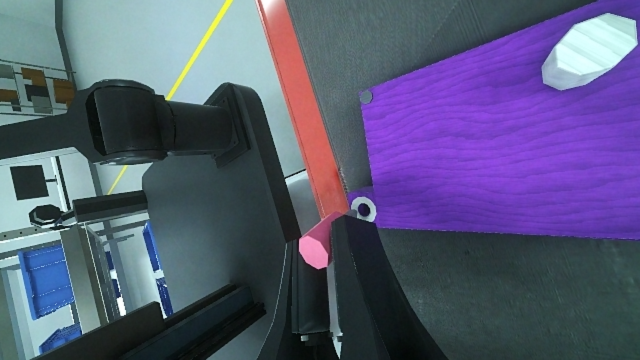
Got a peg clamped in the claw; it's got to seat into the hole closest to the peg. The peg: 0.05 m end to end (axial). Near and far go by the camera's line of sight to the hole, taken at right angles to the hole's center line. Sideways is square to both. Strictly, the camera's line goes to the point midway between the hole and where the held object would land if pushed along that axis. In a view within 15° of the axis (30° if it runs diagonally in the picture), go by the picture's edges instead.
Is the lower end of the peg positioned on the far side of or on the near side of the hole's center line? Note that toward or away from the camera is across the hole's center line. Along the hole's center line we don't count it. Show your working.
Leading end at (354, 211), hole at (363, 210)
Gap along the axis ≈ 3.5 mm
Pushed straight in, it lands at (357, 210)
Its miss has a component of 5.2 px to the far side
Scale that way ≈ 1.22 px/mm
Offset = 5.2 / 1.22 = 4.3 mm
So: Far side
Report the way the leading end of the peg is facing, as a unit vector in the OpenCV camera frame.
[0.56, -0.32, 0.76]
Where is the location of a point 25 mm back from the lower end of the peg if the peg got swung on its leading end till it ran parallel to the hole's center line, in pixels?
(334, 222)
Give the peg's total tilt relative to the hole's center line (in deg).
11
